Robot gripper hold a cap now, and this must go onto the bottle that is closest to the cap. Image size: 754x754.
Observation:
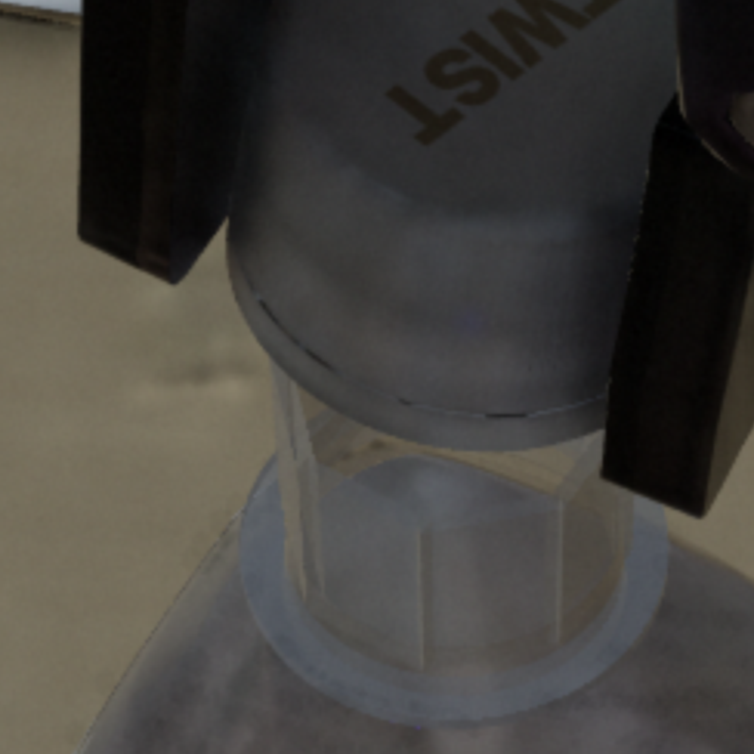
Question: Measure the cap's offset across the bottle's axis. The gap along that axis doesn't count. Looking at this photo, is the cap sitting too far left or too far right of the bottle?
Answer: It's sitting too far right.
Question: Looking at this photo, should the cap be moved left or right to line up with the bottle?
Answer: It should be moved left.
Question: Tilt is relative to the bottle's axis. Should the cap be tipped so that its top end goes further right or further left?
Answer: left
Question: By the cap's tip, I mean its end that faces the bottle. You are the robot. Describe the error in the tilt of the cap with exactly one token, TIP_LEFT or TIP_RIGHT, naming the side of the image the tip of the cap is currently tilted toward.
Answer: TIP_LEFT
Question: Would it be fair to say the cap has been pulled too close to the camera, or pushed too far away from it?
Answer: pulled
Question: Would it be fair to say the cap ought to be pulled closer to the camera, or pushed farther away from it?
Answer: pushed
